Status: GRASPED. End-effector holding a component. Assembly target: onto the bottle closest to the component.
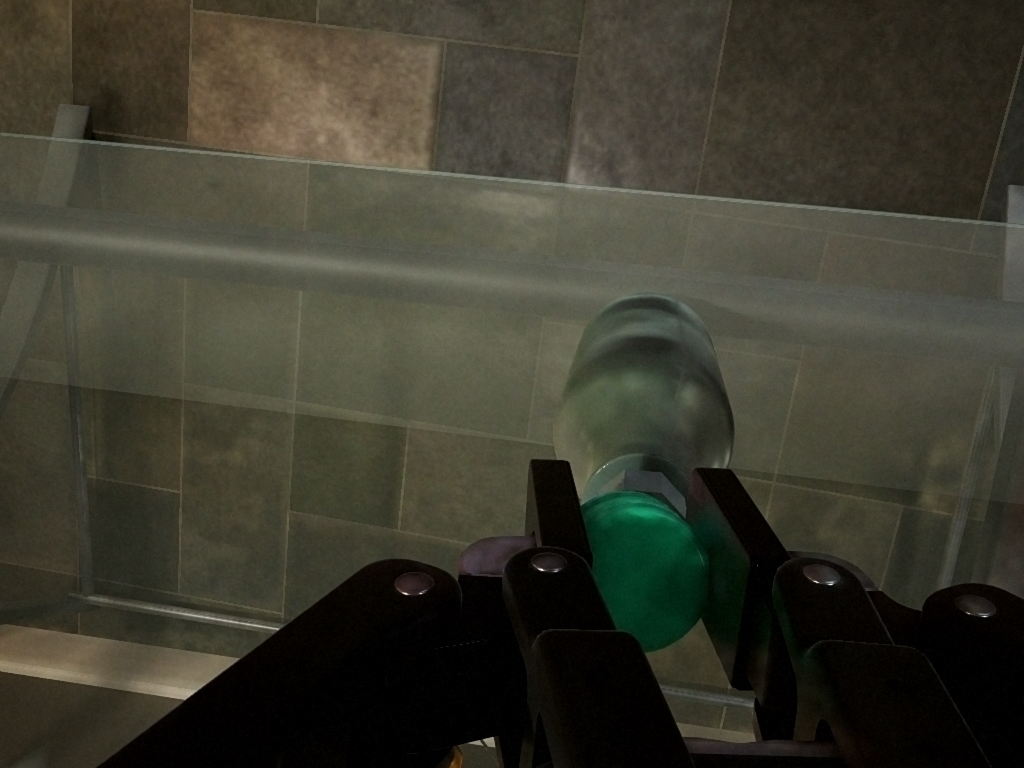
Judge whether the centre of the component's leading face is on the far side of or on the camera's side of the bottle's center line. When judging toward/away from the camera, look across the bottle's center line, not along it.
camera's side
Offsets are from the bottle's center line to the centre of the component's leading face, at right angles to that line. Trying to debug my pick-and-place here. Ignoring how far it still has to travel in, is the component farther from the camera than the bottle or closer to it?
Closer
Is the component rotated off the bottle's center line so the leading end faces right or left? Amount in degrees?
left, 12.3°
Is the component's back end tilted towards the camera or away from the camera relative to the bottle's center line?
towards
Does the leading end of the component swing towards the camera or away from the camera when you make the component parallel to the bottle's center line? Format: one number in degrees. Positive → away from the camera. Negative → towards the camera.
-11.0
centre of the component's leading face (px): (622, 558)
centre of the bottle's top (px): (638, 534)
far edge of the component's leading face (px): (621, 626)
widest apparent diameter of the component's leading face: 139 px
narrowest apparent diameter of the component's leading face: 134 px
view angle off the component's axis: 18.7°
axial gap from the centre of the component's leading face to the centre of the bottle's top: 2.1 cm
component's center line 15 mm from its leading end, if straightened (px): (619, 597)
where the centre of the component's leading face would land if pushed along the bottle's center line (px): (625, 513)
